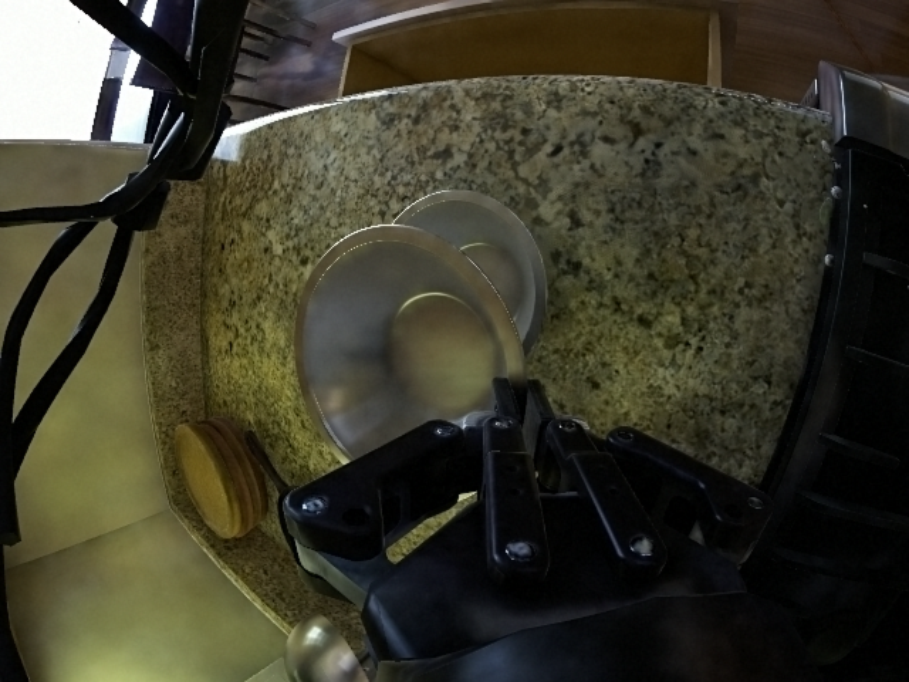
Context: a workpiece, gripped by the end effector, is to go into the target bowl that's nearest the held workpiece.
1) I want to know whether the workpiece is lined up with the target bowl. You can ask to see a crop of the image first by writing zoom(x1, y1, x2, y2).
zoom(220, 100, 760, 640)
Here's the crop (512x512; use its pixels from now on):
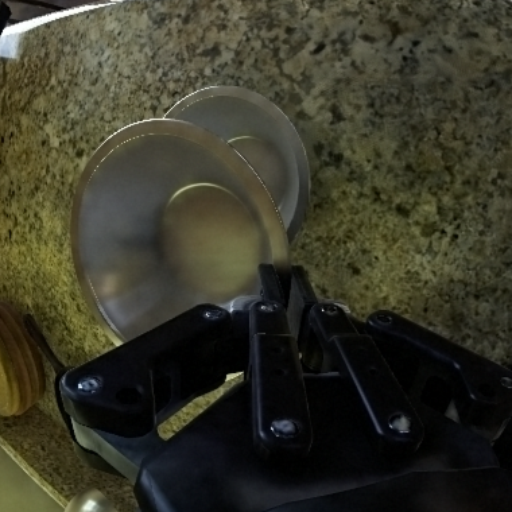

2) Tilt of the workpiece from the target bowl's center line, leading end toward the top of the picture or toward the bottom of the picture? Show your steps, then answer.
Leading end at [208, 242]
30 mm back along its center line: [178, 253]
If it were straight, that would be at [178, 251]
The difference has a component of 1.7 px toward the bottom of the picture
At about 1.85 px/mm, that's 1.7 / 1.85 = 0.9 mm
Its rear end leans asin(0.9 / 30) = 2° that way, so its leading end points toward the top of the picture
Answer: Up

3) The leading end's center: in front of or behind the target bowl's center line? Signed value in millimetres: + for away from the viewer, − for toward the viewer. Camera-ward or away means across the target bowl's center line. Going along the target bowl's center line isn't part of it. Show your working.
Leading end at [208, 242], target bowl at [215, 182]
Gap along the axis ≈ 46.5 mm
Pushed straight in, it lands at [244, 230]
Its miss has a component of 18.9 px toward the viewer
Scale that way ≈ 1.21 px/mm
Offset = 18.9 / 1.21 = 15.6 mm
Answer: -15.6
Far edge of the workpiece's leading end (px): [161, 248]
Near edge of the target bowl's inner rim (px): [297, 163]
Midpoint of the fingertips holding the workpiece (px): [278, 284]
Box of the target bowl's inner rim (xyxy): [150, 95, 298, 267]
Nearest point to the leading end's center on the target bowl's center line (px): [176, 185]
